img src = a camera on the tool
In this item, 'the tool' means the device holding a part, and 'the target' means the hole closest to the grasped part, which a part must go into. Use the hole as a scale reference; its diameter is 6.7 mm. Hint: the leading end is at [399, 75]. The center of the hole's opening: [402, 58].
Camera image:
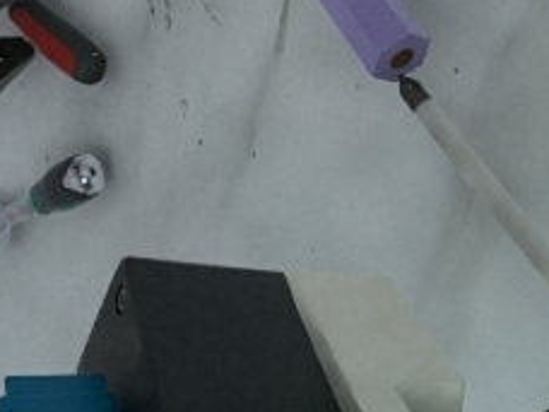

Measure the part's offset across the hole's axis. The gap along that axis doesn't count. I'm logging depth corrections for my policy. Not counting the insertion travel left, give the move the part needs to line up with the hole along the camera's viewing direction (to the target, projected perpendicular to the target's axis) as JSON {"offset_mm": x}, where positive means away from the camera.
{"offset_mm": -3.3}
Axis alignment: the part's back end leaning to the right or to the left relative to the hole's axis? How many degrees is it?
2 deg right
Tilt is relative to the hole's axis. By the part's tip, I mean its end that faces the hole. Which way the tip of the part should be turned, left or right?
It should be turned to the right.
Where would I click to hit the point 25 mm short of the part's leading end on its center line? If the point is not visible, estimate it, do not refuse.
[453, 144]
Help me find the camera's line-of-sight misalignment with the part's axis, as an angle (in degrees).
59
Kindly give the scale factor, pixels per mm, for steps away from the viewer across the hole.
2.1
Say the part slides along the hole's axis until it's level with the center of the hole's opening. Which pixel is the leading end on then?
[396, 71]
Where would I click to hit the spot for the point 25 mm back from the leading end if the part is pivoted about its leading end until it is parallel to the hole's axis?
[450, 145]
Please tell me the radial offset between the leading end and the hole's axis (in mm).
4.5
